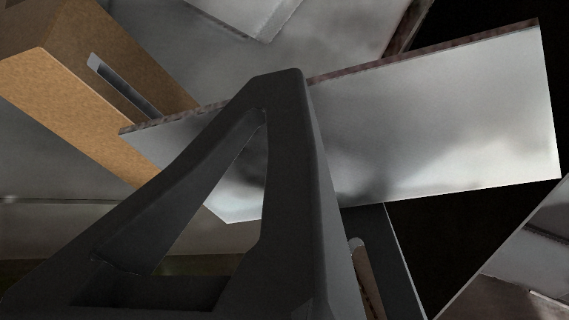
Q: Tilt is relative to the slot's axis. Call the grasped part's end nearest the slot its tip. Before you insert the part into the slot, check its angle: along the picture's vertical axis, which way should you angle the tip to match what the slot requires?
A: Up

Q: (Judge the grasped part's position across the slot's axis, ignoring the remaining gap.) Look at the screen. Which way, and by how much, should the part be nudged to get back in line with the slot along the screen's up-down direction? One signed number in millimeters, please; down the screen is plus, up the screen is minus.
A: -20.2 mm

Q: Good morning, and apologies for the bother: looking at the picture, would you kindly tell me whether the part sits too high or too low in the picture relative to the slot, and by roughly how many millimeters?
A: Too low, by 20.2 mm

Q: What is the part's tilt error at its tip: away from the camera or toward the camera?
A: The tip is off by 1.8° toward the camera.

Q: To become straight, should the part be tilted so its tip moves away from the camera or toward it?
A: It should be tilted so its tip moves away from the camera.

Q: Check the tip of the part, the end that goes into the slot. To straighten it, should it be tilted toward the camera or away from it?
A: Away from it
